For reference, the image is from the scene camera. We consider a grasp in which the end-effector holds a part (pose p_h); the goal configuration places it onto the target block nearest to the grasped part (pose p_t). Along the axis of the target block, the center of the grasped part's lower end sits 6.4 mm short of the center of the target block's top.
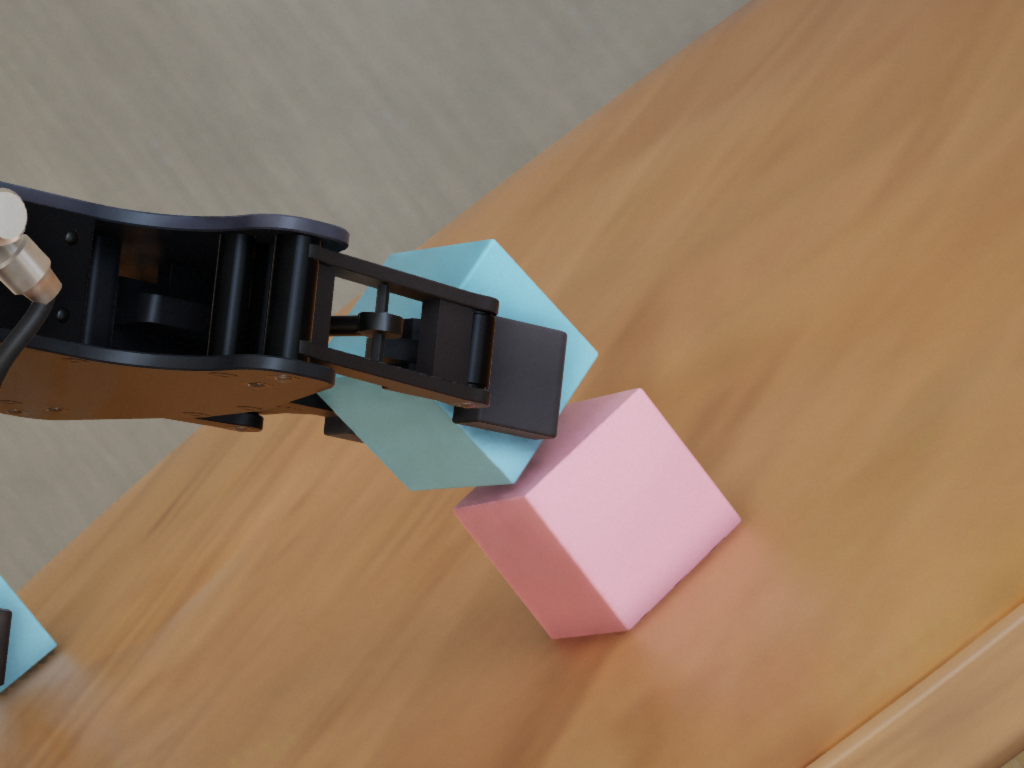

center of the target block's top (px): [544, 448]
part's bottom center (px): [505, 423]
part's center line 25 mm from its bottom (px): [415, 328]
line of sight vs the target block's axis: 78 degrees
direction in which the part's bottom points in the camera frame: [0.62, 0.66, 0.43]
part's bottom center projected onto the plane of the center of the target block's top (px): [527, 452]
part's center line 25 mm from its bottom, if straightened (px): [418, 312]
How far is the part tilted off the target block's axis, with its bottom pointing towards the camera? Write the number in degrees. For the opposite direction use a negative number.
-14
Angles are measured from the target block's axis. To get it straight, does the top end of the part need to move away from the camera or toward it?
Away
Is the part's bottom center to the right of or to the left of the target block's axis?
left
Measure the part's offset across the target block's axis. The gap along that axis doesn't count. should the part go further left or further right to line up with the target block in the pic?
further right
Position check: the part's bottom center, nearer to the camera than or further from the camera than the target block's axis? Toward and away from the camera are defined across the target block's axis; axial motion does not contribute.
further
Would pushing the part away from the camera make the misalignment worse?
Yes
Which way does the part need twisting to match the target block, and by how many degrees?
Clockwise, 7°
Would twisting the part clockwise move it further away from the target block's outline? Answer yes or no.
No
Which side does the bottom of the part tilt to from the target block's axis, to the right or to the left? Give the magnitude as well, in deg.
right, 5 degrees
